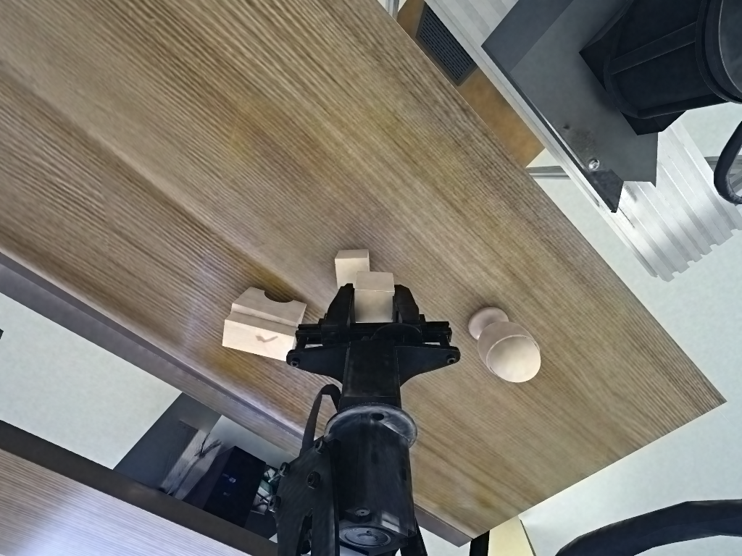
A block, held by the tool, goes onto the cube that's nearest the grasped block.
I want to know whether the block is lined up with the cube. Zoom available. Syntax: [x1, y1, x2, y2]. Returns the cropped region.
[280, 210, 420, 350]
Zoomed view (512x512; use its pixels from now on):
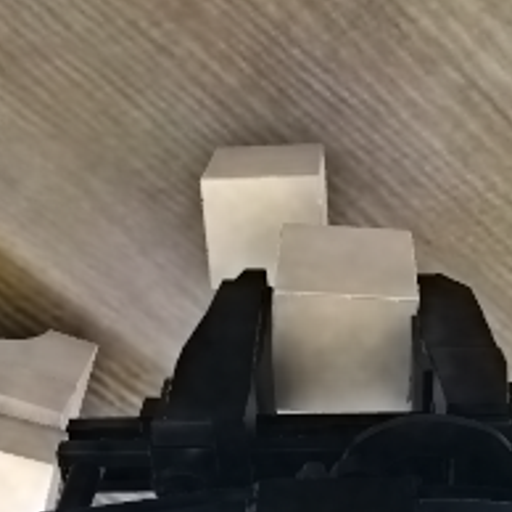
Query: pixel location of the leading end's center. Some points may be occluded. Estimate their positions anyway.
[342, 280]
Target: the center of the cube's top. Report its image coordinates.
[263, 234]
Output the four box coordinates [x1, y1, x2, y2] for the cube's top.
[198, 174, 326, 291]
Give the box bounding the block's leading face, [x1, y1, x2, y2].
[278, 220, 411, 336]
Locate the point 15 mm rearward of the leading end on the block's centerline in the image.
[342, 315]
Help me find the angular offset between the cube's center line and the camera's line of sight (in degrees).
21
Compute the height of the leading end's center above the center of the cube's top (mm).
21.7
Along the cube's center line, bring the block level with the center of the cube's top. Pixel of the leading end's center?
[343, 246]
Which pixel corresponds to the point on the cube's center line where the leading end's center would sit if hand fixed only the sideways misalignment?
[255, 266]
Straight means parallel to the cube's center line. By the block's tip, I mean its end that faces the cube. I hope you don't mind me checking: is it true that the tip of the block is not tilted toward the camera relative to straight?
No
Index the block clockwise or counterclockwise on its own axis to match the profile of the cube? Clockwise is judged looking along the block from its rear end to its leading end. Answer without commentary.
counterclockwise
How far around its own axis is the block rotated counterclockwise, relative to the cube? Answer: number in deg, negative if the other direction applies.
-6
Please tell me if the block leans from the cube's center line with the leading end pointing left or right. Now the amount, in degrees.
1° left
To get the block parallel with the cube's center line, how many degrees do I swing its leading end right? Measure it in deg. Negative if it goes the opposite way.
+1
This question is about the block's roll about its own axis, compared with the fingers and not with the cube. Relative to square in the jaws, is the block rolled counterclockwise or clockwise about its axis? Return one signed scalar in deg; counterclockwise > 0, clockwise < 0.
-5
